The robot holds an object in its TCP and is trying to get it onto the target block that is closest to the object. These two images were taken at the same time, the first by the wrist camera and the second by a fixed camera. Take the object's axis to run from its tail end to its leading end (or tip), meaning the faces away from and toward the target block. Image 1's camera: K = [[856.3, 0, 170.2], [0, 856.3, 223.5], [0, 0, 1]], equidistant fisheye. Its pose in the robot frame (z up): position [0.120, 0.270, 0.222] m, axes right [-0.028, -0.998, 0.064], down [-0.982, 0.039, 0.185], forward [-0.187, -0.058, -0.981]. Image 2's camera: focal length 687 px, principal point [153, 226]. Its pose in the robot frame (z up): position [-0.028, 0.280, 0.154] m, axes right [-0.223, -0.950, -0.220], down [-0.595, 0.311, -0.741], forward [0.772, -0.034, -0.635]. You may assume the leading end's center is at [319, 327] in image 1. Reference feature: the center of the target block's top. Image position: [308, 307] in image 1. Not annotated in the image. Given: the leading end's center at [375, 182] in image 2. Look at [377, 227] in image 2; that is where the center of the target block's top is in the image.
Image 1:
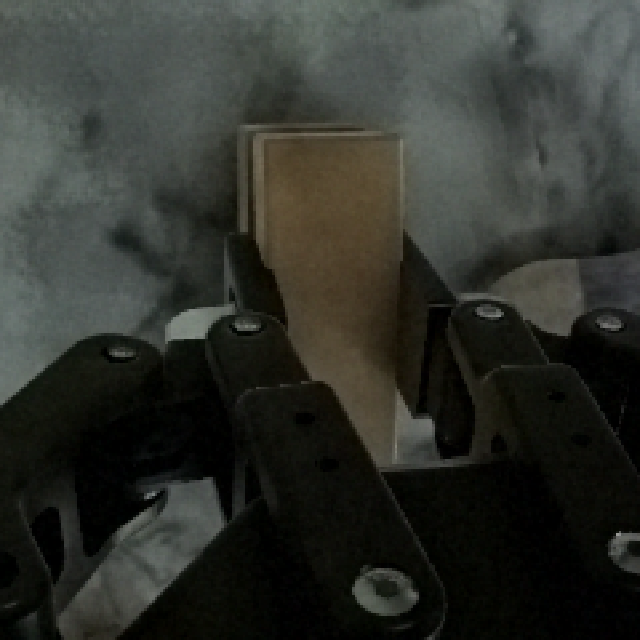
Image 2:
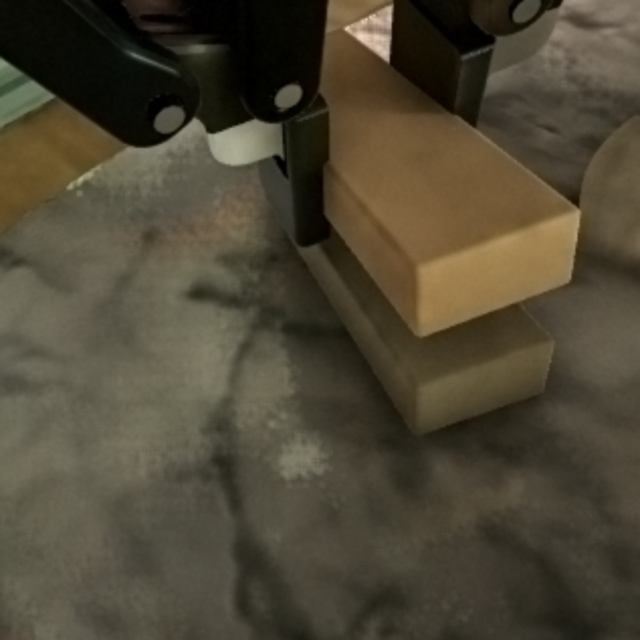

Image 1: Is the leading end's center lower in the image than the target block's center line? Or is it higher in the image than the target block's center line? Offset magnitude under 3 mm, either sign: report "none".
none
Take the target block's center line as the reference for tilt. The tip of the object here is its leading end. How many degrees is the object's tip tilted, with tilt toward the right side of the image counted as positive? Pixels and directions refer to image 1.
2°
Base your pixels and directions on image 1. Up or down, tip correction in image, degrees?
Up 2°
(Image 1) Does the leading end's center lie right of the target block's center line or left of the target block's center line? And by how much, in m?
left, 0.0005 m
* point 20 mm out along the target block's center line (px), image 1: [331, 337]
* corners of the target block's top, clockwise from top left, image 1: [246, 128], [368, 125], [359, 463], [248, 473]
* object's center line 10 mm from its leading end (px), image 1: [330, 341]
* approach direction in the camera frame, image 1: [-0.06, -0.19, 0.98]
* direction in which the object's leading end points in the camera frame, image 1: [-0.03, -0.15, 0.99]
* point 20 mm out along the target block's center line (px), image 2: [376, 147]
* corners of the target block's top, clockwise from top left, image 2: [257, 152], [353, 121], [559, 341], [414, 391]
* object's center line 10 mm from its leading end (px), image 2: [371, 139]
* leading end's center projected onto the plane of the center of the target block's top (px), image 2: [376, 229]
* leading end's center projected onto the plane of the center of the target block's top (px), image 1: [306, 309]
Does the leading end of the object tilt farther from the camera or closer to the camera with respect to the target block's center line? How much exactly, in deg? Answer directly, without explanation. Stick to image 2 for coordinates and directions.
closer, 1 degree
